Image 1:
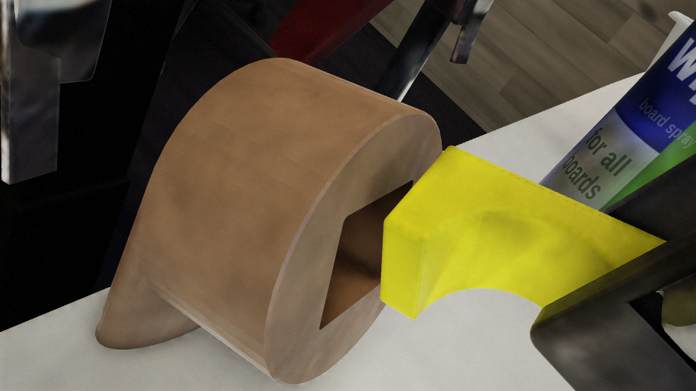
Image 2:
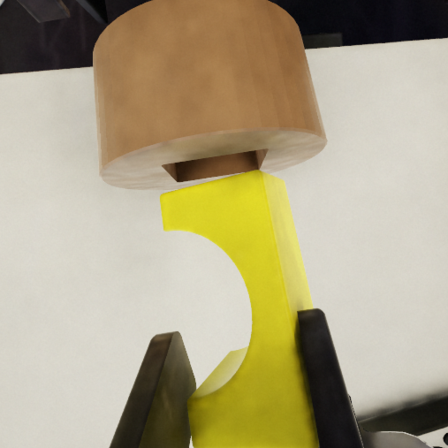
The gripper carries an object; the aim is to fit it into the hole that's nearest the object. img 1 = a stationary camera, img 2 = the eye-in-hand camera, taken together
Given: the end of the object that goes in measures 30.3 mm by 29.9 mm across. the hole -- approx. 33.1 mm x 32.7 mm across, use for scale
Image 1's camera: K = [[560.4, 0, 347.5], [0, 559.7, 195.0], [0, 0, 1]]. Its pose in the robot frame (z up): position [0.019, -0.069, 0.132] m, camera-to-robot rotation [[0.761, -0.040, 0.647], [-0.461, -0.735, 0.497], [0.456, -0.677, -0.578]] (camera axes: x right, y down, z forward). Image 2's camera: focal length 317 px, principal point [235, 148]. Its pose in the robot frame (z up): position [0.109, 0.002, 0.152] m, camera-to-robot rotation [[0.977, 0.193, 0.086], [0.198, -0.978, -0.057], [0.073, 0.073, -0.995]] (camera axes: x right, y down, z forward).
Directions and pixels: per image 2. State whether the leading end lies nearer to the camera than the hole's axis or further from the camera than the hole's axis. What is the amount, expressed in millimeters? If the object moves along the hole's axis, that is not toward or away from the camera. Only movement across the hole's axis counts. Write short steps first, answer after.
Image 2: leading end at [227, 185], hole at [217, 167]
Image 1: leading end at [412, 222], hole at [368, 252]
Let g be the gap along the axis, d the offset away from image 2's camera, and s the offset to the right in image 2
s ≈ 2.2 mm
In image 2 it looks 5.6 mm out along the axis: 0.98 g + 0.21 d = 5.6
In image 1 it looks -11.5 mm across the axis (down is positive): 0.81 d - 0.58 s = -11.5
Solving: g = 8.4 mm, d = -12.6 mm
So: 12.6 mm nearer
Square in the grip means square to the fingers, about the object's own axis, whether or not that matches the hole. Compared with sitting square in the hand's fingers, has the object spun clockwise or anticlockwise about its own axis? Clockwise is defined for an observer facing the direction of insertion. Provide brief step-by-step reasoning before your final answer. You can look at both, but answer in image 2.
Across its leading end, its midline runs from [184, 195] to [274, 173]
Square in the fingers, that would run from [180, 194] to [275, 175]
So it's rolled about 12° anticlockwise
So: anticlockwise
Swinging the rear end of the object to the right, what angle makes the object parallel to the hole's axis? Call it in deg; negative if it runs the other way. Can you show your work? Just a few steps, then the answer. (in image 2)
Leading end at [227, 185]
50 mm back along its center line: [259, 371]
If it were straight, that would be at [256, 372]
The difference has a component of 3.2 px to the right
At about 3.82 px/mm, that's 3.2 / 3.82 = 0.8 mm
Its rear end leans asin(0.8 / 50) = 1° that way, so its leading end points to the left
So: -1
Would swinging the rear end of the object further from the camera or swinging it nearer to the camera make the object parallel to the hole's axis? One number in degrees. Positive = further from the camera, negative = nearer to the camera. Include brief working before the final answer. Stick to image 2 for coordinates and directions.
If it were straight, the object would be seen about 81° from end-on
It's seen about 82° from end-on
Its rear end leans 82 - 81 = 1° further from the camera, so its leading end points nearer to the camera
So: -1
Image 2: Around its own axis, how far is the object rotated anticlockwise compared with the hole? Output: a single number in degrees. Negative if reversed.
22
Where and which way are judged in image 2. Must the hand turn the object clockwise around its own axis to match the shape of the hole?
yes
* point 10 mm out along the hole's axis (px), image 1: [401, 271]
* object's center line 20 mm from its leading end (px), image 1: [489, 261]
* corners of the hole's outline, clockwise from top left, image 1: [344, 217], [414, 178], [385, 279], [317, 333]
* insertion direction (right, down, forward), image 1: [-0.81, -0.41, 0.43]
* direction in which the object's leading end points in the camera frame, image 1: [-0.81, -0.41, 0.41]
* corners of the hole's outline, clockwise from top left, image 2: [160, 164], [269, 148], [259, 170], [177, 182]
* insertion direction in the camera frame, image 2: [-0.16, -0.95, 0.26]
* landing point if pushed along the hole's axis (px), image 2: [222, 158]
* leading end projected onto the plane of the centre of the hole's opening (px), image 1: [383, 207]
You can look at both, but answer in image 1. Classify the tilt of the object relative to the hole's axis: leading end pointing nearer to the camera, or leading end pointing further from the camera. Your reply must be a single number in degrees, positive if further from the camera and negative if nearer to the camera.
-1
